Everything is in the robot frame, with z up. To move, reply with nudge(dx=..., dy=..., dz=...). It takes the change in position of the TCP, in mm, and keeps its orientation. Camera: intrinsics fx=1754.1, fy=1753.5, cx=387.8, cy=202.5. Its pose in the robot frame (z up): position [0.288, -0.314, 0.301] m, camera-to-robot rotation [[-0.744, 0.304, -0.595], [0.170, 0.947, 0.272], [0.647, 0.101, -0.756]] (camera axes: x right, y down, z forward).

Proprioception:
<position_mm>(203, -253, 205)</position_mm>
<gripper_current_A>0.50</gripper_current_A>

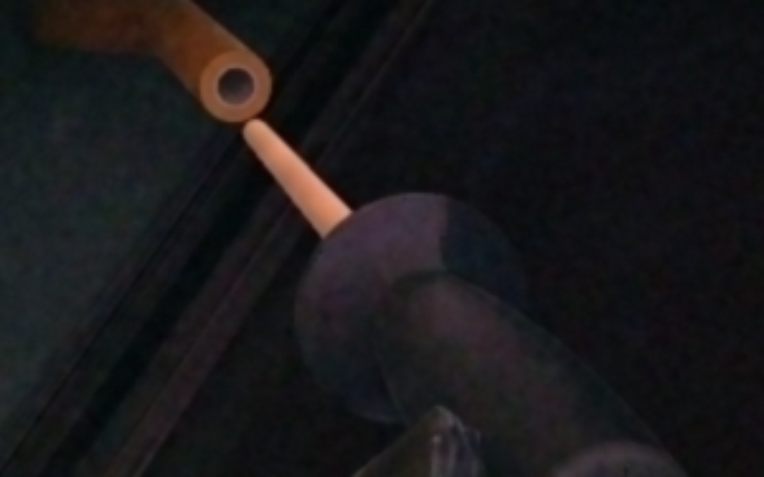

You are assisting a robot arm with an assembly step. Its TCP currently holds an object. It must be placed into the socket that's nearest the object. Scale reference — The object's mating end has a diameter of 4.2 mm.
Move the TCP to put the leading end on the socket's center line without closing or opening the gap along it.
nudge(dx=0, dy=-4, dz=0)
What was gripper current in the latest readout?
0.50 A
